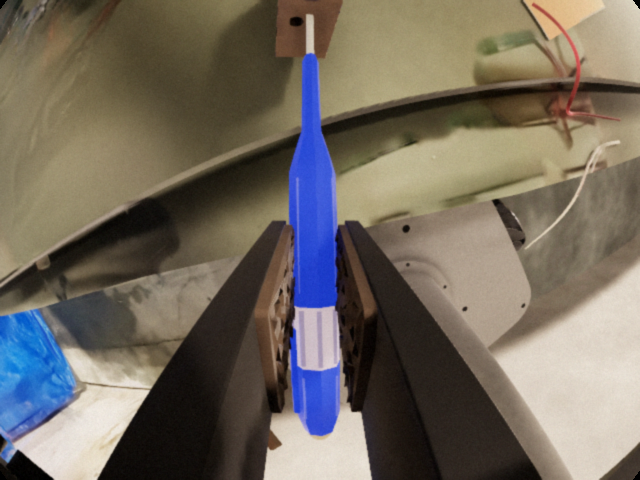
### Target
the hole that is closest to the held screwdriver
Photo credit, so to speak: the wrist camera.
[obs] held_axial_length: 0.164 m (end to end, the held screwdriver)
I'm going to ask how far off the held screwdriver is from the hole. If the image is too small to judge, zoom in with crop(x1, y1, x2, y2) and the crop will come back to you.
crop(270, 0, 370, 100)
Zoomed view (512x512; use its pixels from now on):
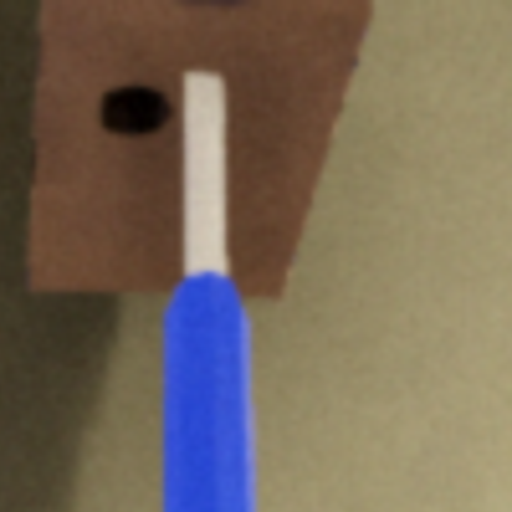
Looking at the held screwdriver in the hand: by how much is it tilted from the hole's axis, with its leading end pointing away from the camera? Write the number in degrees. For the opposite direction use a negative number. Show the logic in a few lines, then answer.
If it were straight, the held screwdriver would be seen about 42° from end-on
It's seen about 39° from end-on
Its rear end leans 42 - 39 = 3° closer to the camera, so its leading end points farther from the camera
Final answer: +3
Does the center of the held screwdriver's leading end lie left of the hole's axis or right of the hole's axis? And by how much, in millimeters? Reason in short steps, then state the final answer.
Leading end at [203, 74], hole at [132, 111]
Gap along the axis ≈ 0.4 mm
Pushed straight in, it lands at [203, 71]
Its miss has a component of 70.9 px right
Scale that way ≈ 11.87 px/mm
Offset = 70.9 / 11.87 = 6.0 mm
Final answer: 6.0 mm right
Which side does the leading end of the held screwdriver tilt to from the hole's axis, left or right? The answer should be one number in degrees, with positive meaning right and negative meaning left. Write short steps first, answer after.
Leading end at [203, 74]
30 mm back along its center line: [206, 318]
If it were straight, that would be at [210, 330]
The difference has a component of 4.4 px left
At about 13.78 px/mm, that's 4.4 / 13.78 = 0.3 mm
Its rear end leans asin(0.3 / 30) = 1° that way, so its leading end points right
Final answer: +1
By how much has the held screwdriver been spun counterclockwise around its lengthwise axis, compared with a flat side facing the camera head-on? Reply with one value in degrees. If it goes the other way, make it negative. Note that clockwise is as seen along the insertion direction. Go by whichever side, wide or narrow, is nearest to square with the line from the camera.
-8
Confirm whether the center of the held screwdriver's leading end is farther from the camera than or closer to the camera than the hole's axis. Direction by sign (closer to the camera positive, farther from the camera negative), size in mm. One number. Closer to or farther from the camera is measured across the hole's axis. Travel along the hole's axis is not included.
+4.9
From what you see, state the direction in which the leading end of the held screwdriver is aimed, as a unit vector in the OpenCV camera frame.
[-0.03, -1.00, 0.06]
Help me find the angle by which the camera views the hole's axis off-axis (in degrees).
43
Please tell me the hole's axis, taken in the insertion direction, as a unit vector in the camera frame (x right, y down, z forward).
[-0.03, -1.00, 0.01]
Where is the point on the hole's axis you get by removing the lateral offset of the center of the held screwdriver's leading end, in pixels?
[132, 114]
